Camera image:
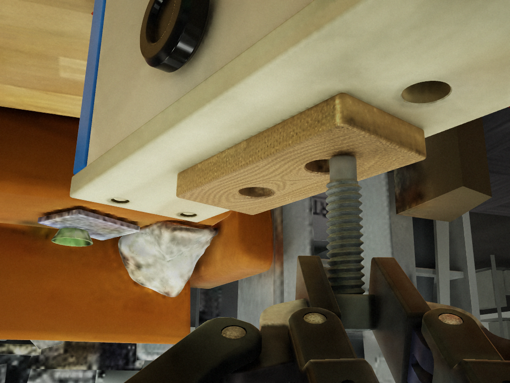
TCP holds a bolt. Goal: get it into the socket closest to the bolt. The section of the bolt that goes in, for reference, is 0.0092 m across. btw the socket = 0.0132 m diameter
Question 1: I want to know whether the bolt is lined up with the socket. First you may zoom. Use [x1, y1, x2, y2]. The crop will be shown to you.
[260, 90, 420, 250]
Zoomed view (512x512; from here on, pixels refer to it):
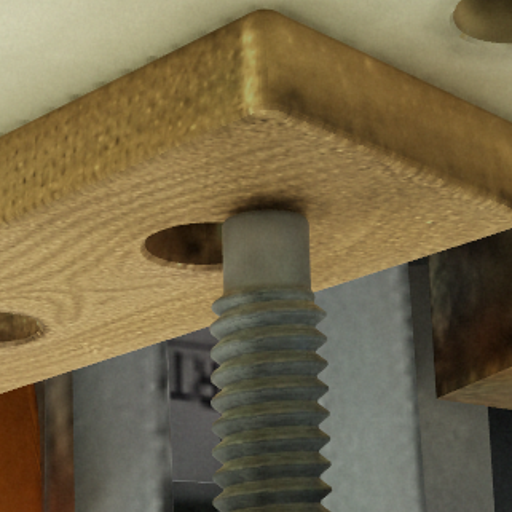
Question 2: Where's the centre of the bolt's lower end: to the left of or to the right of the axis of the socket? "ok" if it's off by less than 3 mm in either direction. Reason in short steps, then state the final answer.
Leading end at (265, 218), socket at (208, 247)
Gap along the axis ≈ 0.7 mm
Pushed straight in, it lands at (265, 211)
Its miss has a component of 58.0 px to the right
Scale that way ≈ 9.98 px/mm
Offset = 58.0 / 9.98 = 5.8 mm
Answer: Right
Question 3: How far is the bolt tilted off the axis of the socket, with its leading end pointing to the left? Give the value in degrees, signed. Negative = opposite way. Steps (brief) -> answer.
Leading end at (265, 218)
20 mm back along its center line: (270, 420)
If it were straight, that would be at (273, 414)
The difference has a component of 3.1 px to the left
At about 10.61 px/mm, that's 3.1 / 10.61 = 0.3 mm
Its tail end leans asin(0.3 / 20) = 1° that way, so its leading end points to the right
Answer: -1
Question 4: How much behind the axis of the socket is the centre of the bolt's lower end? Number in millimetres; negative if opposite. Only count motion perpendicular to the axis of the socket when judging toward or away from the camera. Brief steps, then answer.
Leading end at (265, 218), socket at (208, 247)
Gap along the axis ≈ 0.7 mm
Pushed straight in, it lands at (265, 211)
Its miss has a component of 32.7 px toward the viewer
Scale that way ≈ 3.6 px/mm
Offset = 32.7 / 3.6 = 9.1 mm
Answer: -9.1
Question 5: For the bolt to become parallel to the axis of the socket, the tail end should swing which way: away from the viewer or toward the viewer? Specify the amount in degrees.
7 degrees toward
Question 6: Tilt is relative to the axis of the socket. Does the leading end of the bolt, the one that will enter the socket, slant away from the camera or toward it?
toward
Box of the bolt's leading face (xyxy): [222, 207, 308, 229]
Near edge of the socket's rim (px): (206, 223)
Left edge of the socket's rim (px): (144, 249)
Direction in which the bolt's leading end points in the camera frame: [0.01, -0.98, 0.19]
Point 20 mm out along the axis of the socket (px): (214, 433)
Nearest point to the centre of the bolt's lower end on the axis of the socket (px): (208, 253)
